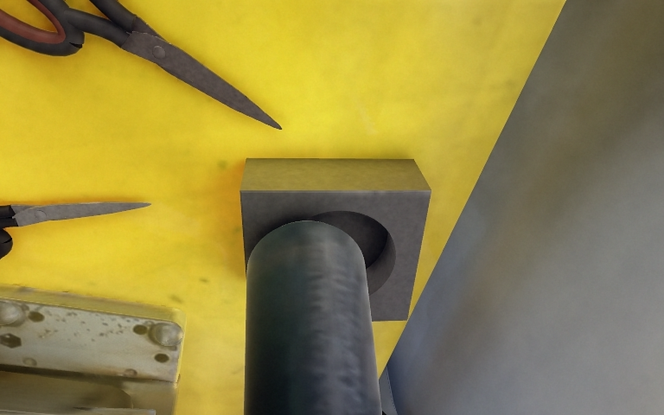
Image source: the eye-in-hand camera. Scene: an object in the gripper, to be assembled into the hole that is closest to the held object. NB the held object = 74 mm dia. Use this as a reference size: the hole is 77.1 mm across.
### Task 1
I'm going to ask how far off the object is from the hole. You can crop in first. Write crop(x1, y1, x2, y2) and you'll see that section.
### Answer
crop(190, 85, 520, 415)
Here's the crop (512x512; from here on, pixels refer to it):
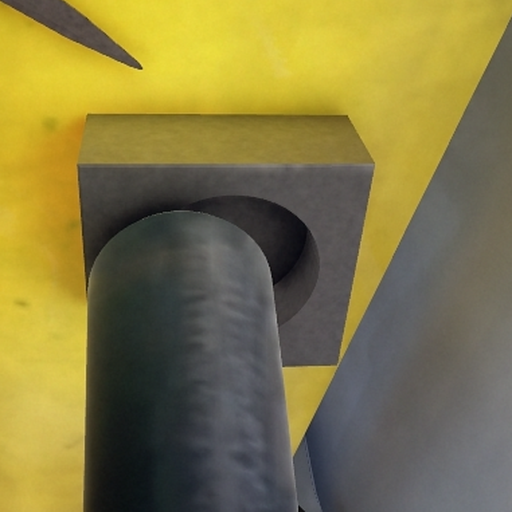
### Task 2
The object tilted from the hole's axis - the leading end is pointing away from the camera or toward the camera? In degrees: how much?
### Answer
Away, 5°
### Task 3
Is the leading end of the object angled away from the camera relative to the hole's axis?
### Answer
Yes
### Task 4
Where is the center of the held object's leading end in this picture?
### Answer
[180, 285]
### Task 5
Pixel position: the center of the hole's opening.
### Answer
[228, 274]
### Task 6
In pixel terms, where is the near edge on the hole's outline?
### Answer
[222, 195]
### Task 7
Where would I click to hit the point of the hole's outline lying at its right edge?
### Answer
[320, 264]
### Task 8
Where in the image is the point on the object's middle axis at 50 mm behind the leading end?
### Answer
[184, 368]
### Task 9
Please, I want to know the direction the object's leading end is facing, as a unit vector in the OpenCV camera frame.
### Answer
[-0.08, -0.44, 0.90]
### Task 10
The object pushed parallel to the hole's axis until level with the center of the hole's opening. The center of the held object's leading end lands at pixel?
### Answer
[180, 278]
